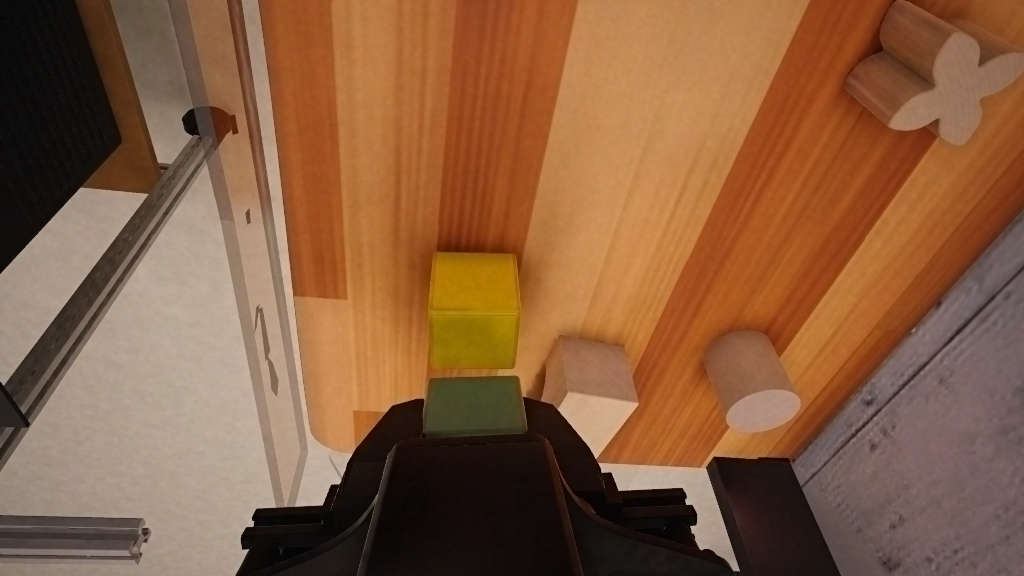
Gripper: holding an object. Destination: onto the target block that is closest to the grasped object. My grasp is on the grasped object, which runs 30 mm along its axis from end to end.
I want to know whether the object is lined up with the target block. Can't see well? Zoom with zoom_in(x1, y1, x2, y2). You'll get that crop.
zoom_in(360, 250, 590, 480)
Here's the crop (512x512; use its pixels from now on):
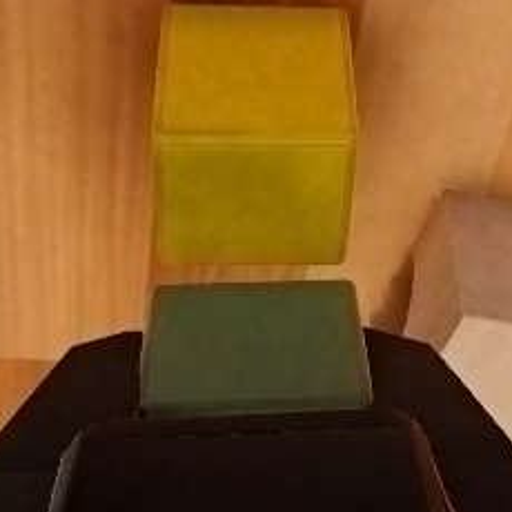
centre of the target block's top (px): (253, 207)
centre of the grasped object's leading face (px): (255, 363)
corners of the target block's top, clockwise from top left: (149, 136), (360, 138), (346, 269), (156, 269)
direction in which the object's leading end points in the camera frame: [-0.07, -0.38, 0.92]
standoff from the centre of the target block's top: 1.81 cm
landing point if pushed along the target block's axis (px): (255, 263)

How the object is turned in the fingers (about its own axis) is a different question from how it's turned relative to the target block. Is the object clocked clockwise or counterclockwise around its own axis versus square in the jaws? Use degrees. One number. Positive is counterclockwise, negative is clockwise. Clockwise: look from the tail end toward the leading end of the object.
0

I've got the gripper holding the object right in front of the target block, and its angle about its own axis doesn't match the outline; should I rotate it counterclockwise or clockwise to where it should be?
Rotate it 2° clockwise.

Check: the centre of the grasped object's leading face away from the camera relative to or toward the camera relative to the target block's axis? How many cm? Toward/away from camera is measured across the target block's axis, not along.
1.27 cm away

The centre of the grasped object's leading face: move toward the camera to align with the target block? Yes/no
yes

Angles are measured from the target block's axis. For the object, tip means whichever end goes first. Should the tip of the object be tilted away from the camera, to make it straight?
No
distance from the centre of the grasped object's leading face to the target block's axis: 1.27 cm
